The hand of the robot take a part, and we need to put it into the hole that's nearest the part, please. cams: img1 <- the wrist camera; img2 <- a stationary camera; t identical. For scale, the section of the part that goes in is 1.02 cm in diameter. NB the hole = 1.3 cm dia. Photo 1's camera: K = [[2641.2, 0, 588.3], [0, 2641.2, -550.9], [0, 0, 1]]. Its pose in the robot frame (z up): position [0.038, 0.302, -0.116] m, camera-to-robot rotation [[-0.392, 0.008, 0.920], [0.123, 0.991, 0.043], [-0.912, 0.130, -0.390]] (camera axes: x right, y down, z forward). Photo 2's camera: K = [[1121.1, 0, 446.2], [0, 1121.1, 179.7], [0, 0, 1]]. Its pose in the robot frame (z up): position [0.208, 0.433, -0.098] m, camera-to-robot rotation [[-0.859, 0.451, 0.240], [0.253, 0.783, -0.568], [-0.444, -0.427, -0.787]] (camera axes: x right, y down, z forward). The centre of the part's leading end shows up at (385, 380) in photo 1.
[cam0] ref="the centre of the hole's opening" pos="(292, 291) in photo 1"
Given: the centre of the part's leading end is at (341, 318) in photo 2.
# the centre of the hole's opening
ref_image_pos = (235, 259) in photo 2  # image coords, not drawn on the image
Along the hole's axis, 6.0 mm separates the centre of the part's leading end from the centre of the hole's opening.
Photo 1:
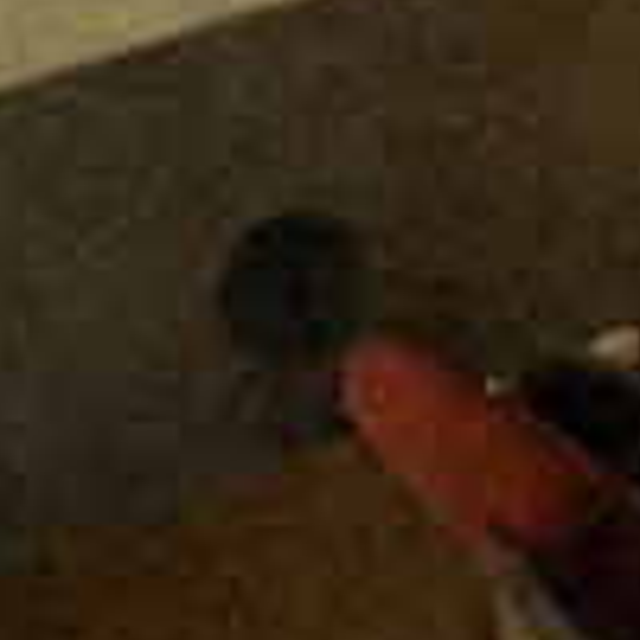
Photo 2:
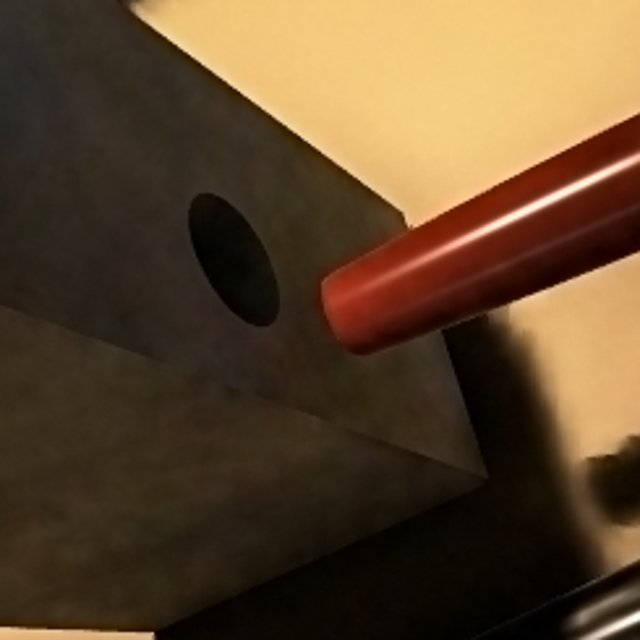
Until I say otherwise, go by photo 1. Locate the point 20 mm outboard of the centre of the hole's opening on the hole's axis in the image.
(368, 366)

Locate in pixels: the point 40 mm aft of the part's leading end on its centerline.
(603, 564)

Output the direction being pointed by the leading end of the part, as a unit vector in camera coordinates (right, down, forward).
[-0.44, 0.00, 0.90]

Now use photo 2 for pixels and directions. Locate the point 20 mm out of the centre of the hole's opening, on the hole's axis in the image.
(432, 154)

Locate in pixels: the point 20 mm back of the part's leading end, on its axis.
(551, 223)

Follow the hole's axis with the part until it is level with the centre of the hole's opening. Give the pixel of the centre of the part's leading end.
(283, 348)

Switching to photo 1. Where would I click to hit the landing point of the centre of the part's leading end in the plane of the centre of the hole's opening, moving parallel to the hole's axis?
(362, 357)

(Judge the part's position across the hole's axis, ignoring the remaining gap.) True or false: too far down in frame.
True

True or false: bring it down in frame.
False

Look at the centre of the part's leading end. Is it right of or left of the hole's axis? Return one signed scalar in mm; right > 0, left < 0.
+6.1

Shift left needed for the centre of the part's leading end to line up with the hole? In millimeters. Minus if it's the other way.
+6.1

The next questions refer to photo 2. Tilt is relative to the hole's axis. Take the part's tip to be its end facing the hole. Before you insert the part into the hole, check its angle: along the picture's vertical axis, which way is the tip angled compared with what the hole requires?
Up

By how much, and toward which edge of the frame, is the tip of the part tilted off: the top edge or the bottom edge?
2.2° toward the top edge
